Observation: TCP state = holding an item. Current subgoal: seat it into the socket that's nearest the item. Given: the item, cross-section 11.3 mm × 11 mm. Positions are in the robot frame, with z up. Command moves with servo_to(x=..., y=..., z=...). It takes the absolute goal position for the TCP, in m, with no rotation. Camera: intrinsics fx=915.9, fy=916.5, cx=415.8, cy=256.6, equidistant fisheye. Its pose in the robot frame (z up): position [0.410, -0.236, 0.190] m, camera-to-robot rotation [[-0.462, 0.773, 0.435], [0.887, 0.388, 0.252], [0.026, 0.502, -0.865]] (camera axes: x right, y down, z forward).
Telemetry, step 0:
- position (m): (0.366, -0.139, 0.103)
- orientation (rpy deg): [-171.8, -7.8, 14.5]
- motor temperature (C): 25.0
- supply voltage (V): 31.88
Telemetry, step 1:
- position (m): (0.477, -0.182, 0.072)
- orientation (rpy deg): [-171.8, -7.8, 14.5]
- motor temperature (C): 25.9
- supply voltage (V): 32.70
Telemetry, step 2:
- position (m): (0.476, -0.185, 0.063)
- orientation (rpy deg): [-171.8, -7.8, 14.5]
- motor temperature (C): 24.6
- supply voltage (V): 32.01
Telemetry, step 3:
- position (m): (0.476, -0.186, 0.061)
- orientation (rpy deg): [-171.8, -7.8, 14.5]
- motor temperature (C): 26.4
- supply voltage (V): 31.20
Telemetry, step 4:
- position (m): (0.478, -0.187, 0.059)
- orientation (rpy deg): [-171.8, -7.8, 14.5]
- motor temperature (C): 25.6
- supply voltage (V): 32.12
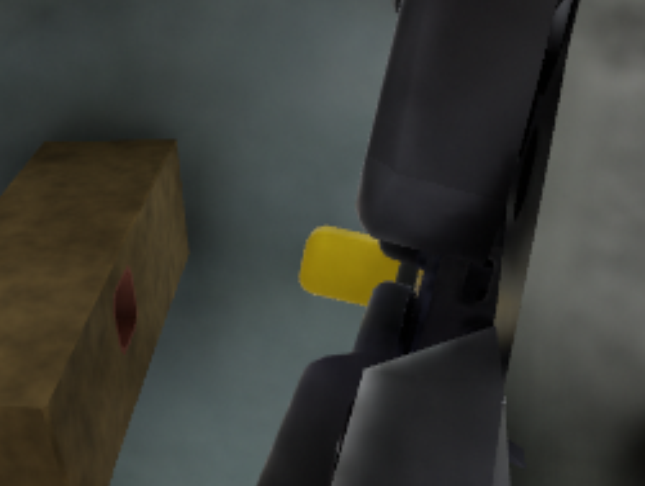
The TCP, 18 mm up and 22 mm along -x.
servo_to(x=0.456, y=-0.187, z=0.077)
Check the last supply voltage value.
32.12 V
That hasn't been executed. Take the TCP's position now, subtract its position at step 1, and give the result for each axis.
(0.001, -0.005, -0.013)
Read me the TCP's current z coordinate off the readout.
0.059
